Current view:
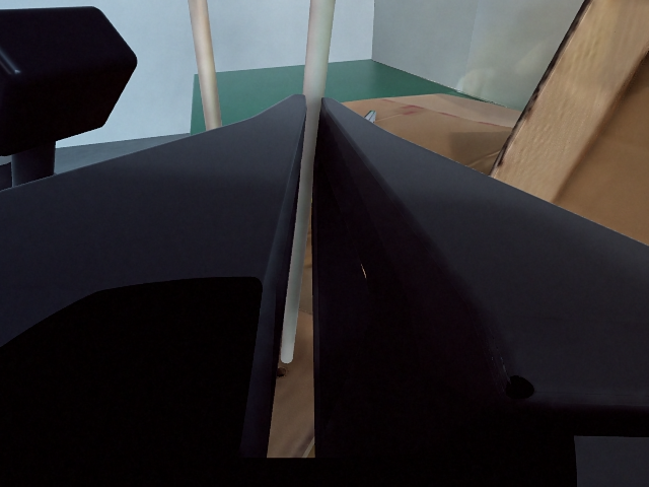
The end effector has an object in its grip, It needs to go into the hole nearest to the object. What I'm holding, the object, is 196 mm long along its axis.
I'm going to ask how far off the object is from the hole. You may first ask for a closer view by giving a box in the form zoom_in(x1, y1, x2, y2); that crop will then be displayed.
zoom_in(240, 300, 350, 410)
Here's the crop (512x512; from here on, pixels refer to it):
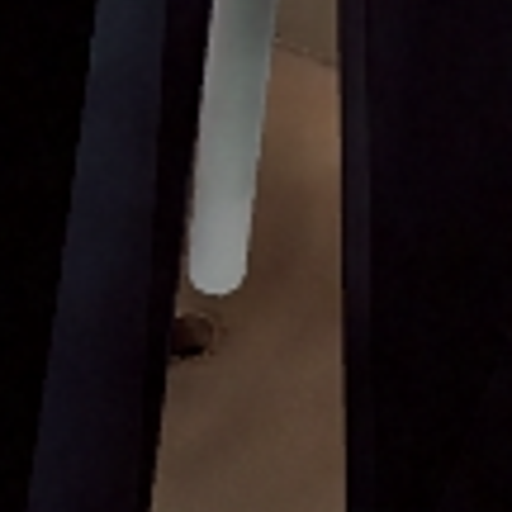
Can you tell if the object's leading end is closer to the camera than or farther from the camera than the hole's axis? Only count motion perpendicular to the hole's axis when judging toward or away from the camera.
Farther
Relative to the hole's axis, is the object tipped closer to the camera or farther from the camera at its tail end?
Closer
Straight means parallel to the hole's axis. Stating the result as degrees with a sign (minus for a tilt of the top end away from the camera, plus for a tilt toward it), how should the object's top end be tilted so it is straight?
-12°
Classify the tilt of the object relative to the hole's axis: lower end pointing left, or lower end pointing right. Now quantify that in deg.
7 degrees left
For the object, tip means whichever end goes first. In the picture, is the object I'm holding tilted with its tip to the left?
Yes
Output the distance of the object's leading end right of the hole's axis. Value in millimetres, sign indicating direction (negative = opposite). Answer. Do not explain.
3.1
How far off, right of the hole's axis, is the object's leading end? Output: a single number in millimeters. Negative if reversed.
3.1
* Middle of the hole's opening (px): [186, 336]
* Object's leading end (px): [215, 273]
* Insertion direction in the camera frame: [0.04, 0.84, 0.54]
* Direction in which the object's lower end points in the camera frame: [-0.12, 0.73, 0.67]
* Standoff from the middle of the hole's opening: 4.7 mm
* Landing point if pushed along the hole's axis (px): [221, 312]
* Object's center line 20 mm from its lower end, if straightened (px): [191, 96]
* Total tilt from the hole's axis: 14 degrees
